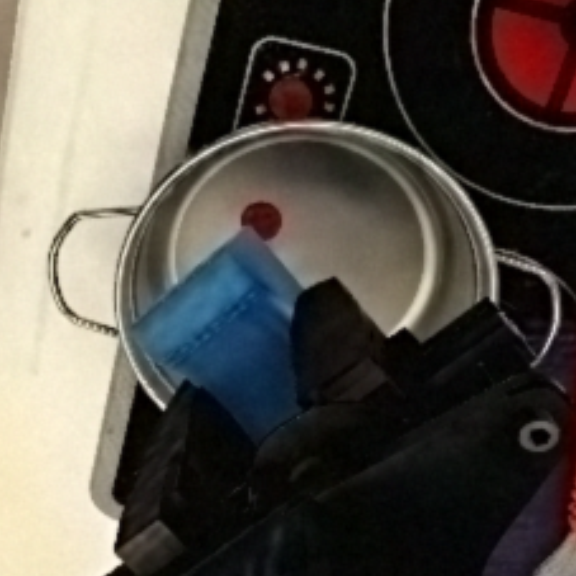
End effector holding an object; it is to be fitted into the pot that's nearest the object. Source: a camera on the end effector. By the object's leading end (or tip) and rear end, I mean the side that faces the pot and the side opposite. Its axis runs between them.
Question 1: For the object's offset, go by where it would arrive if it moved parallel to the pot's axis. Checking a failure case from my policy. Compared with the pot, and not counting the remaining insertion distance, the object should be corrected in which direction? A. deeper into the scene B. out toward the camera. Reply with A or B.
B
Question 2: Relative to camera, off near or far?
Far
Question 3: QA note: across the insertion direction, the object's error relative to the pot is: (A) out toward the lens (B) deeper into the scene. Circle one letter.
B
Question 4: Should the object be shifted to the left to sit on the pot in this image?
No
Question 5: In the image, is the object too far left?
Yes
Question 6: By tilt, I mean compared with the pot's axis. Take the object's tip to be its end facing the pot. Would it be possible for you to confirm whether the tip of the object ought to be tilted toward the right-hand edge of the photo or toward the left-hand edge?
It ought to be tilted toward the left-hand edge.
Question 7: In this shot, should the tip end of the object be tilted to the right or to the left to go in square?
It should be tilted to the left.
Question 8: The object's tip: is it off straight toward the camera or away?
Away, by 11°.
